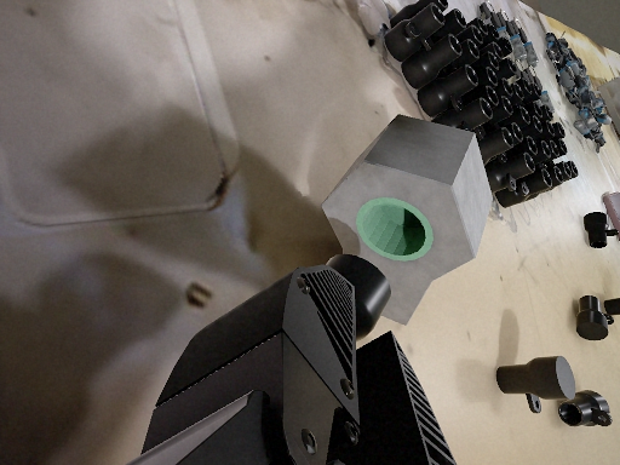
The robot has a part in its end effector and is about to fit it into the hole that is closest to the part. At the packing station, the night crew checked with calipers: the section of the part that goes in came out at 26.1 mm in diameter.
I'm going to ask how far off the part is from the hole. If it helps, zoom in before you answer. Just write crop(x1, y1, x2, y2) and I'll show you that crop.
crop(310, 190, 470, 350)
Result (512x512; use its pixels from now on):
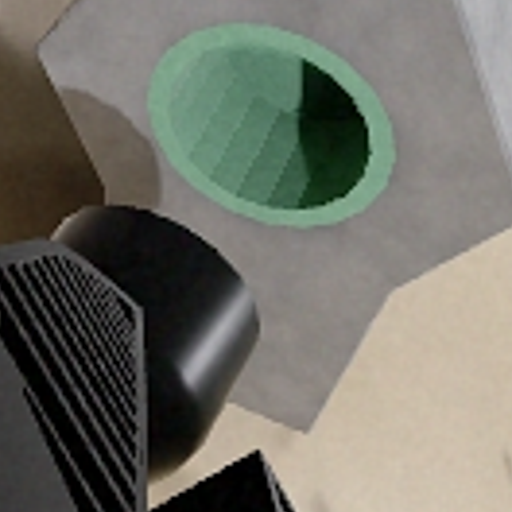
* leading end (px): (152, 293)
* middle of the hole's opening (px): (266, 130)
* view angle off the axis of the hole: 42.9°
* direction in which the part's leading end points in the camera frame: [0.50, -0.59, 0.63]
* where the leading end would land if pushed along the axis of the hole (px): (241, 130)

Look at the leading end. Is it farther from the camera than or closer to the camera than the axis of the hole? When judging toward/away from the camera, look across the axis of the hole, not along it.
farther

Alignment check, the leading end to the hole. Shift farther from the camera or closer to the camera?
closer
